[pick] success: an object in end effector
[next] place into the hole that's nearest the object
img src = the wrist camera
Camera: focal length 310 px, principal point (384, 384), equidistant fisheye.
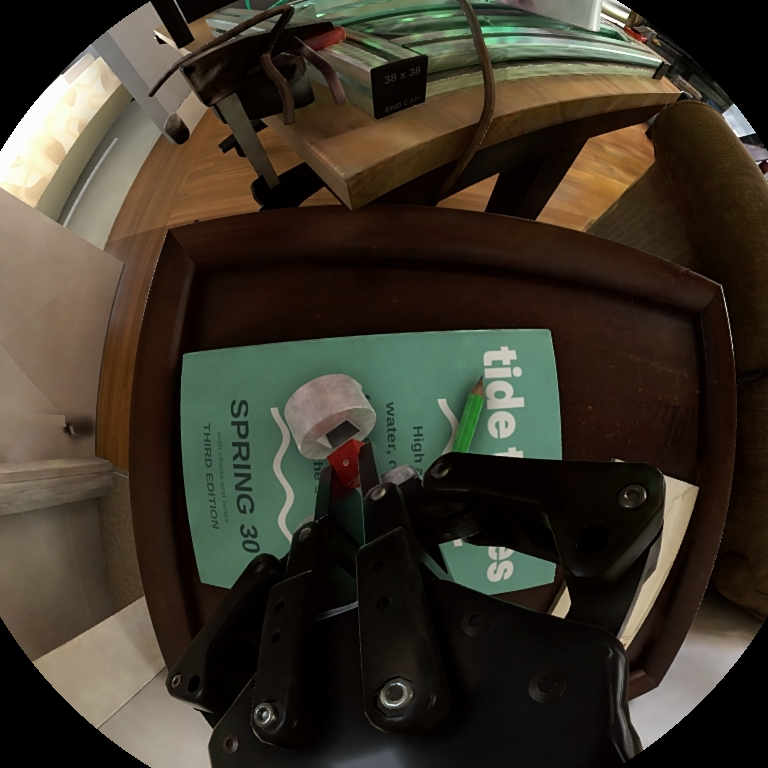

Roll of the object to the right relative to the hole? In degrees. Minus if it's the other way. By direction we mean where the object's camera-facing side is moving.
-10
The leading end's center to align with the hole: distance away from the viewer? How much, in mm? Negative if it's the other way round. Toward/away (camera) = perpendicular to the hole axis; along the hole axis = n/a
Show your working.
Leading end at (348, 450), hole at (339, 435)
Gap along the axis ≈ 7.2 mm
Pushed straight in, it lands at (340, 437)
Its miss has a component of 2.1 px away from the viewer
Scale that way ≈ 1.03 px/mm
Offset = 2.1 / 1.03 = 2.0 mm
Answer: -2.0
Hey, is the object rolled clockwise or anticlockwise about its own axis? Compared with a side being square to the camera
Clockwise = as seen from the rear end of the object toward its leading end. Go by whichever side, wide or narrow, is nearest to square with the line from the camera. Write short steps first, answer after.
Across its leading end, its midline runs from (335, 459) to (361, 440)
Square to the camera, that would run from (332, 457) to (363, 443)
So it's rolled about 25° anticlockwise
Answer: Anticlockwise
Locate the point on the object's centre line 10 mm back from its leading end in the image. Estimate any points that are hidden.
(357, 469)
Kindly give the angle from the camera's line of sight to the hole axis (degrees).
63
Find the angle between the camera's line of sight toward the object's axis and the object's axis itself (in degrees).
66
